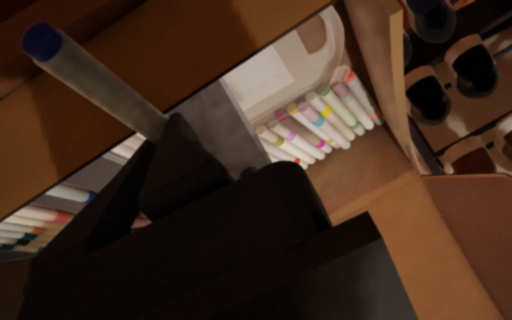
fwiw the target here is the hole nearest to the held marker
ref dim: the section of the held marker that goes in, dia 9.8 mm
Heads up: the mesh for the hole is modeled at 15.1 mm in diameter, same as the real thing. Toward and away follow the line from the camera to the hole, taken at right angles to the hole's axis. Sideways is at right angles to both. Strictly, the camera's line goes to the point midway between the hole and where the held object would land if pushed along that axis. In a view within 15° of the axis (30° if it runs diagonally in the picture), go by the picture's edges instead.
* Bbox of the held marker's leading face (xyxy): [215, 168, 233, 187]

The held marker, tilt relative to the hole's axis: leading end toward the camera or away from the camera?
Away
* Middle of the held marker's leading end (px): (224, 178)

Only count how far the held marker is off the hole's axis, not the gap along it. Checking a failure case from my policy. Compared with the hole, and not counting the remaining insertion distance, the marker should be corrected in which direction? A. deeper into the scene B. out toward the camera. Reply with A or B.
B
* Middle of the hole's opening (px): (251, 180)
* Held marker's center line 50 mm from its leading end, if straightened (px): (171, 151)
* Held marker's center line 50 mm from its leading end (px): (179, 144)
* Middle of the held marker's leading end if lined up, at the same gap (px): (236, 171)
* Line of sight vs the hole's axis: 25°
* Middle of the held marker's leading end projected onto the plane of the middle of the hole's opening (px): (239, 186)

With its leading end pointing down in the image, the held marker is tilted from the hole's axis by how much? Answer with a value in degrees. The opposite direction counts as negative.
4
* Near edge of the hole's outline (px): (262, 186)
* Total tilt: 5°
